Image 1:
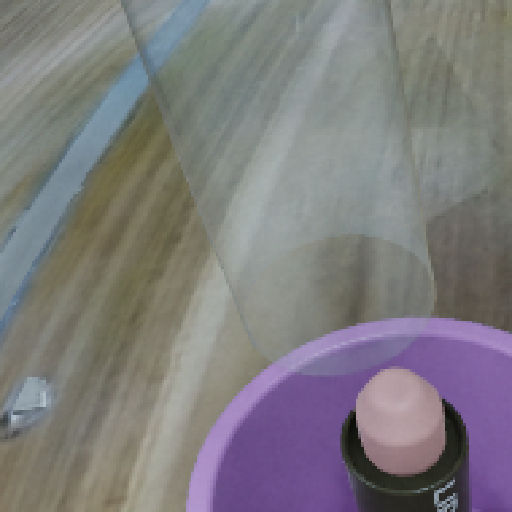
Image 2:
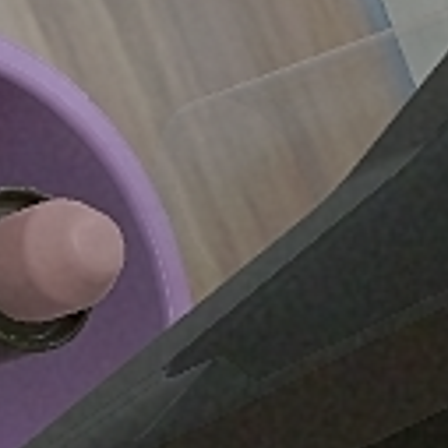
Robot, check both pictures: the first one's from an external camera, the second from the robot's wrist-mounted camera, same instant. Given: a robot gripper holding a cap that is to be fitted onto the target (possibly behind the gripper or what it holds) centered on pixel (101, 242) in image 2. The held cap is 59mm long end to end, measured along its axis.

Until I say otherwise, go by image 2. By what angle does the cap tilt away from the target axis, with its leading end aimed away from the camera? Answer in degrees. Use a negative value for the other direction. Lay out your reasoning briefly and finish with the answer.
If it were straight, the cap would be seen about 46° from end-on
It's seen about 49° from end-on
Its back end leans 49 - 46 = 3° away from the camera, so its leading end points towards the camera
Answer: -3
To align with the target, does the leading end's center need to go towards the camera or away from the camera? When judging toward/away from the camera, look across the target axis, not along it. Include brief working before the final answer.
Image 2: leading end at x=237, y=203, target at x=101, y=242
Image 1: leading end at x=337, y=299, target at x=394, y=386
Let g be the gap along the axis, d the offset away from image 2's camera, and s the offset downward in image 2
s ≈ 0.3 mm
In image 2 it looks 11.8 mm out along the axis: 0.68 g + 0.73 d = 11.8
In image 1 it looks -4.1 mm across the axis (right is positive): -0.94 d + 0.35 s = -4.1
Solving: g = 12.6 mm, d = 4.5 mm
Answer: towards
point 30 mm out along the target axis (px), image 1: x=355, y=154
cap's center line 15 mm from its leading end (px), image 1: x=302, y=176
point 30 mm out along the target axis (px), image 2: x=349, y=164
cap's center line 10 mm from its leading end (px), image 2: x=322, y=175
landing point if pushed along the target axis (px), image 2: x=138, y=234
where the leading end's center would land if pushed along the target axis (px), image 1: x=356, y=379
